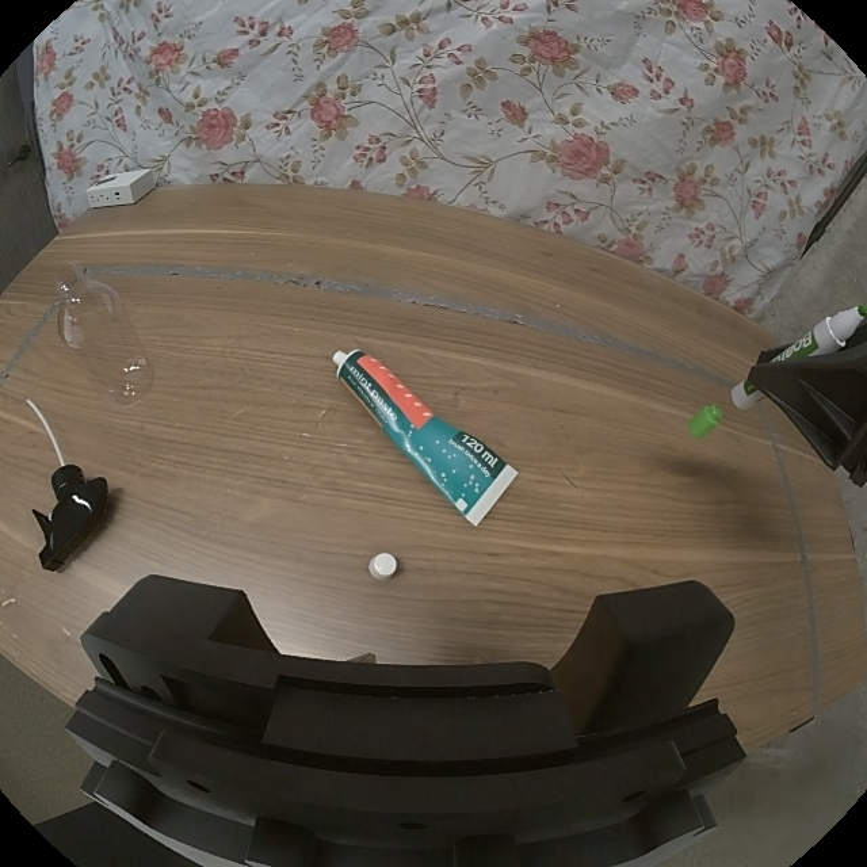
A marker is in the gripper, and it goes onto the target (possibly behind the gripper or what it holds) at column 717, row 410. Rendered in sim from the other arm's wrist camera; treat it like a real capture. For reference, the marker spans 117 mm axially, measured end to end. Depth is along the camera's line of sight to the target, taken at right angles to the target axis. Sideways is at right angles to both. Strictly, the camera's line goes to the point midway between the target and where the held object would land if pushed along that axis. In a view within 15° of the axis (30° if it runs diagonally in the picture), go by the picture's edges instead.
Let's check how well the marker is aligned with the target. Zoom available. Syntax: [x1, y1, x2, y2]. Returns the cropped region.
[670, 370, 810, 510]
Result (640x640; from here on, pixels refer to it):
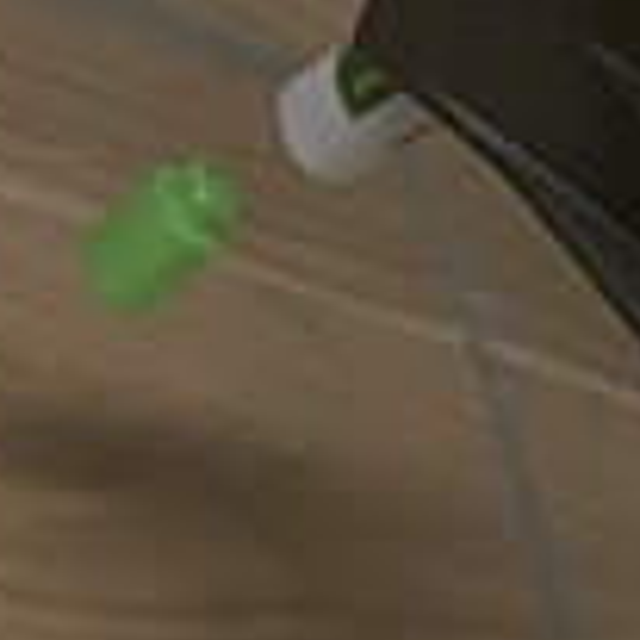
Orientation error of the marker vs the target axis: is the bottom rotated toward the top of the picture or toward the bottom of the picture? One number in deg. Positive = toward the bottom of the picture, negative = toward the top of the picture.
-7
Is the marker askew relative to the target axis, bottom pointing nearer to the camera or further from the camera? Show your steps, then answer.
If it were straight, the marker would be seen about 65° from end-on
It's seen about 51° from end-on
Its top leans 65 - 51 = 14° nearer to the camera, so its bottom points further from the camera
Final answer: further
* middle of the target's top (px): x=216, y=185
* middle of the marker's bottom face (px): x=316, y=132
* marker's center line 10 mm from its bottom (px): x=358, y=105
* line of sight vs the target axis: 61°
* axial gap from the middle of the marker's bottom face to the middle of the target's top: 22.6 mm
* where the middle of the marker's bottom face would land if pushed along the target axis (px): x=224, y=214
